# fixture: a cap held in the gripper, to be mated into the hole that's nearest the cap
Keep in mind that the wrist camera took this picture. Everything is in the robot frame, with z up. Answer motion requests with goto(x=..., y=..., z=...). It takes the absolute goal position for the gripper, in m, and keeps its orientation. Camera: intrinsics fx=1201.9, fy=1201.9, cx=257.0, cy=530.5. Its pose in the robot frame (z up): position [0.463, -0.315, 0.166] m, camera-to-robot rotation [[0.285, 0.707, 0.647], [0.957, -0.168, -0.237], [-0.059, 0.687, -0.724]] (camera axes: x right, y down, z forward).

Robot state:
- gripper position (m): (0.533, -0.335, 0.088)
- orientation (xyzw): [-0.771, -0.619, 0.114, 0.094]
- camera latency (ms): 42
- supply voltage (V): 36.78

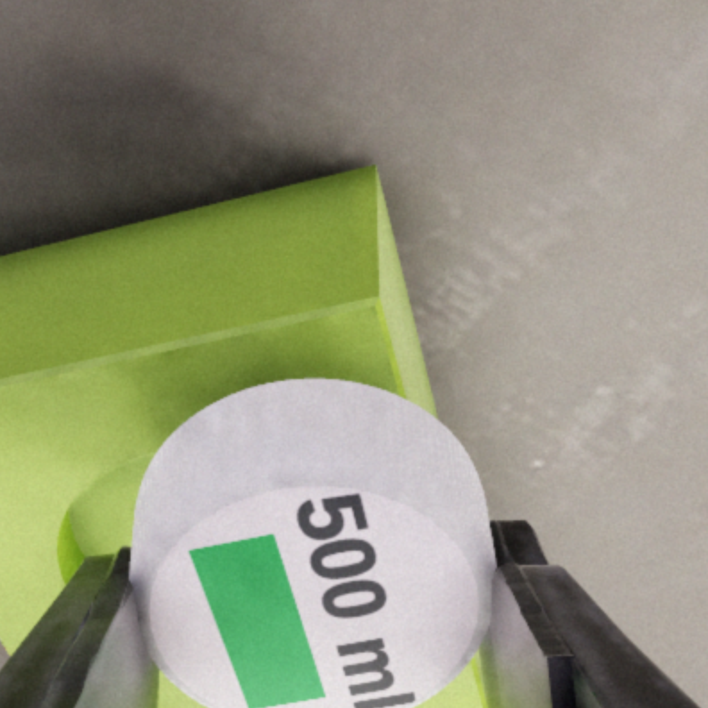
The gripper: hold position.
goto(x=0.533, y=-0.335, z=0.088)
